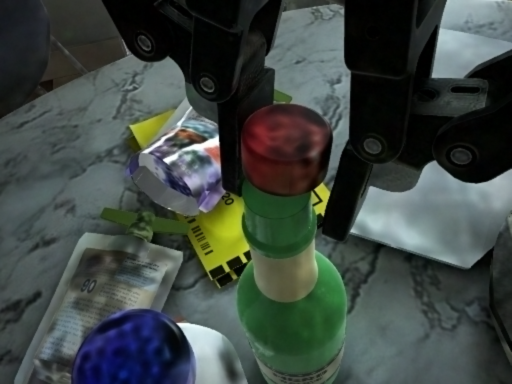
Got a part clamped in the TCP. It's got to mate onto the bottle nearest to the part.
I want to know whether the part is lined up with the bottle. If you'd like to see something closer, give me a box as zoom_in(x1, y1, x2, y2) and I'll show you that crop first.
zoom_in(220, 70, 390, 240)
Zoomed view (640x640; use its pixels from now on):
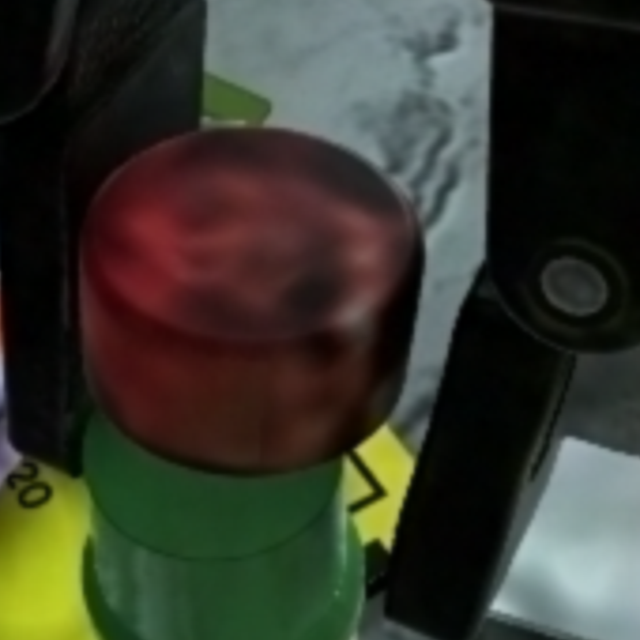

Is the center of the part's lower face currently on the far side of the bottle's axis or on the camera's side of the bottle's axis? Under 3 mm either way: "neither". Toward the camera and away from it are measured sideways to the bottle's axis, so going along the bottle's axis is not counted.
neither

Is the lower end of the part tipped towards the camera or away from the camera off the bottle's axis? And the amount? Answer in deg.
towards, 7°

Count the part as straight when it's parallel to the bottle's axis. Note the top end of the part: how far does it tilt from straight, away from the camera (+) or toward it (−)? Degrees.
7°

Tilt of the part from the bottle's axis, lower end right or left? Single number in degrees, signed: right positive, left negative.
-3

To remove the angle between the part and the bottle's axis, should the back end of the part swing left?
yes
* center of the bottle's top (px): (212, 446)
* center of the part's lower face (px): (244, 354)
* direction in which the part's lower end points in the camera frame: [0.01, 0.65, 0.76]
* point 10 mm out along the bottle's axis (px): (208, 373)
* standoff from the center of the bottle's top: 11.4 mm
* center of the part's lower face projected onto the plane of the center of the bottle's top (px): (247, 439)
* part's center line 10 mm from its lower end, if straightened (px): (242, 270)
